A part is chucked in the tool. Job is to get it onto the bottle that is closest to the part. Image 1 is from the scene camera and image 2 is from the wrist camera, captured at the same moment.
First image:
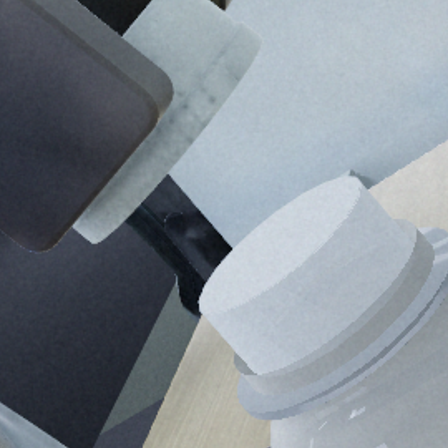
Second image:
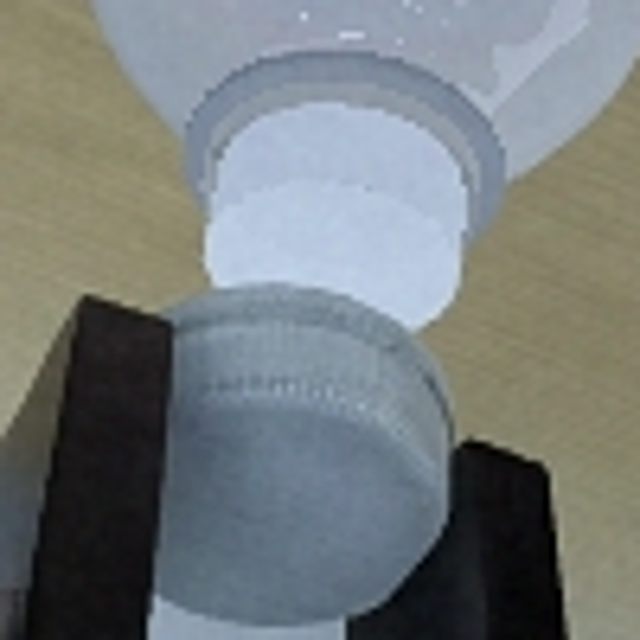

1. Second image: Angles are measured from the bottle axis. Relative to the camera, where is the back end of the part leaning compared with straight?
Toward the camera
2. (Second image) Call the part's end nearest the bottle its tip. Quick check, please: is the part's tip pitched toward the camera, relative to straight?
No
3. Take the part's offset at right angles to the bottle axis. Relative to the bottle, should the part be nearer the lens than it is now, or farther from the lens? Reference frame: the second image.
Farther
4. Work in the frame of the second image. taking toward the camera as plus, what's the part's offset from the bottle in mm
+0.6 mm
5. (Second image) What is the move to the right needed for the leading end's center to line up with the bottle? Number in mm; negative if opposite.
2.9
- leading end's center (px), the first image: (177, 141)
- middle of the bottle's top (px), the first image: (276, 243)
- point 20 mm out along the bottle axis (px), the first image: (156, 105)
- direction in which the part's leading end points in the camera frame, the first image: [0.77, 0.63, -0.04]
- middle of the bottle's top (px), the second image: (331, 267)
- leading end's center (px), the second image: (276, 412)
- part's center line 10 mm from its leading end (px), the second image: (270, 508)
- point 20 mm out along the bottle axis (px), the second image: (306, 464)
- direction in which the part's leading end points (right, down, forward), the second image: [0.01, -0.63, 0.77]
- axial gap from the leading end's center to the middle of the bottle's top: 16.0 mm
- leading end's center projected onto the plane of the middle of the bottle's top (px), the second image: (298, 259)
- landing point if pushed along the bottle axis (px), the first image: (275, 253)
